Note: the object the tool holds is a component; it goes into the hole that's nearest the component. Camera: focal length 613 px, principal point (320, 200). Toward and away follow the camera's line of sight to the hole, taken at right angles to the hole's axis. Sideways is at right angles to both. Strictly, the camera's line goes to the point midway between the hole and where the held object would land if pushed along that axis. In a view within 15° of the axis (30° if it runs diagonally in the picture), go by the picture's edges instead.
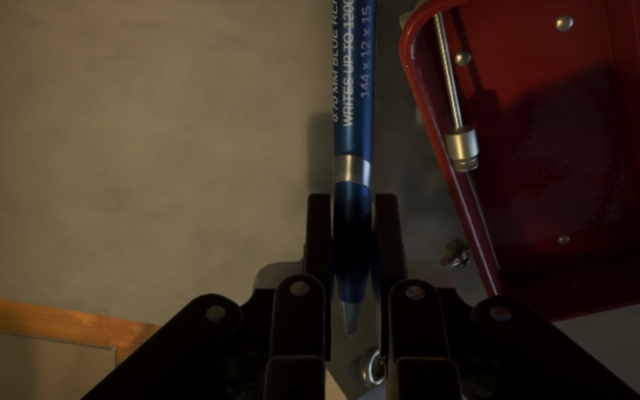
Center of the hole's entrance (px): (362, 367)
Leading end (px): (351, 334)
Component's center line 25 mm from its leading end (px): (351, 267)
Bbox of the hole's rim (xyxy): [347, 353, 377, 381]
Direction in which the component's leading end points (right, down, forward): [0.01, 0.89, 0.45]
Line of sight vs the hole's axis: 45 degrees
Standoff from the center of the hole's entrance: 7.8 mm
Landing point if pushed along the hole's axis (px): (361, 350)
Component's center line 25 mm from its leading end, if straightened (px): (315, 279)
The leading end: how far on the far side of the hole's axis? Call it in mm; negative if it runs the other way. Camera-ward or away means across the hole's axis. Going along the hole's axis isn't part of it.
6.4
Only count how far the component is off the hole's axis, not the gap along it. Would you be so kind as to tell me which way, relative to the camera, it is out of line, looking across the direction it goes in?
Away from the camera
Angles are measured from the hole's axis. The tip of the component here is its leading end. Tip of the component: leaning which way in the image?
Left
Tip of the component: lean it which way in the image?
Right
